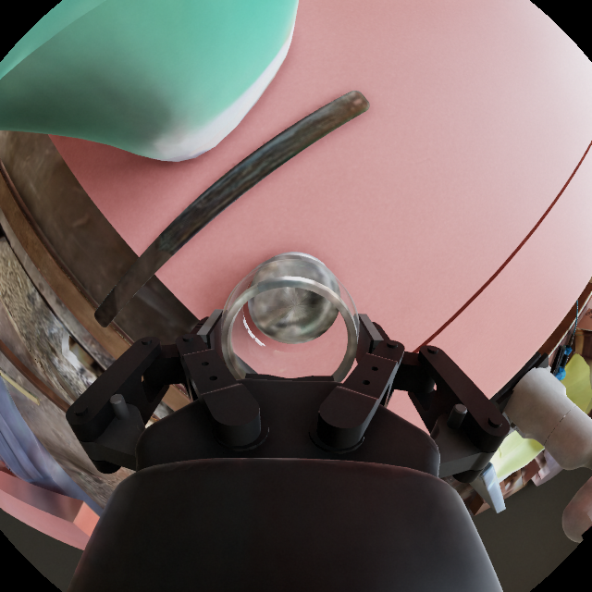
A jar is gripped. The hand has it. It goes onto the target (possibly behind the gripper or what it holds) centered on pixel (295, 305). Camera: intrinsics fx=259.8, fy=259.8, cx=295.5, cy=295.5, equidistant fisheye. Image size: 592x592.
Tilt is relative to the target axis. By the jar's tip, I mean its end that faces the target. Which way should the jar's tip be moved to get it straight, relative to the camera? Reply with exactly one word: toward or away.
toward

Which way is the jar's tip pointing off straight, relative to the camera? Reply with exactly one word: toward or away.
away

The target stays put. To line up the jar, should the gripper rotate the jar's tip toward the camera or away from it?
Rotate the tip 5° toward the camera.

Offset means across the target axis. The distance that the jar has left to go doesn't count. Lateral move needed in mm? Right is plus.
2.9 mm

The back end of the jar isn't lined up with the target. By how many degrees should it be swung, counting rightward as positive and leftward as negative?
+3°

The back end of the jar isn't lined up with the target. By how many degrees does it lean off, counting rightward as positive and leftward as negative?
-3°
